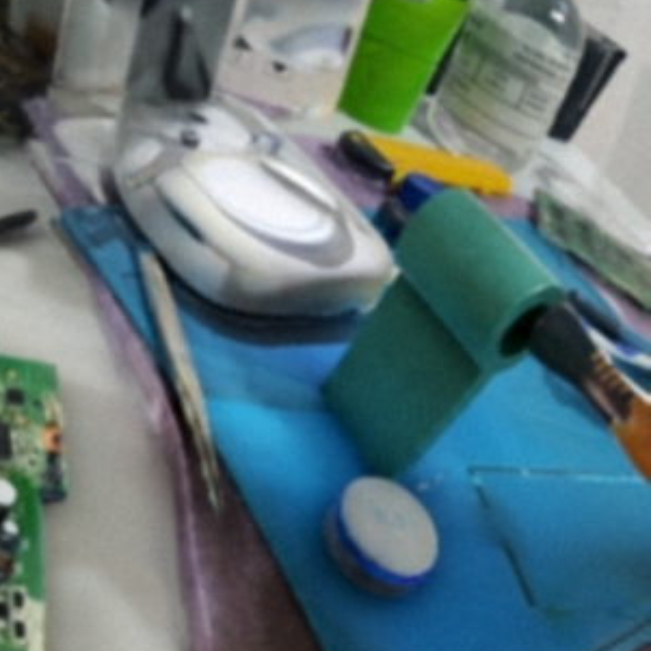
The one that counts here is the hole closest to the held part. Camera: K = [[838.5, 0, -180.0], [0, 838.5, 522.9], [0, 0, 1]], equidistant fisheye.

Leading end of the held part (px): (543, 324)
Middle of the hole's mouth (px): (524, 331)
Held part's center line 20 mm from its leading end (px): (592, 375)
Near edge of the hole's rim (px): (515, 320)
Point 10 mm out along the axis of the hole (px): (546, 357)
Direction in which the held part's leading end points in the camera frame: [-0.23, -0.75, 0.62]
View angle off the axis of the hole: 68°
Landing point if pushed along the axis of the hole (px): (533, 312)
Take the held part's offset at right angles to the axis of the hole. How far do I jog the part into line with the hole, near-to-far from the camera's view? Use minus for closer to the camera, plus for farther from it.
+5 mm
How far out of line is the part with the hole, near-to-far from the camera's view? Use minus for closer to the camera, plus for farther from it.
-5 mm
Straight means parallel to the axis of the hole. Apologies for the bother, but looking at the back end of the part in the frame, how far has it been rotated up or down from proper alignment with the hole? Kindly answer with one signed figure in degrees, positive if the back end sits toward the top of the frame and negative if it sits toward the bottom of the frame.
+5°
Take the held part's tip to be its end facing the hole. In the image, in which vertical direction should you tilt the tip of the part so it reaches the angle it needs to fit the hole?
Up
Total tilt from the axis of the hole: 5°
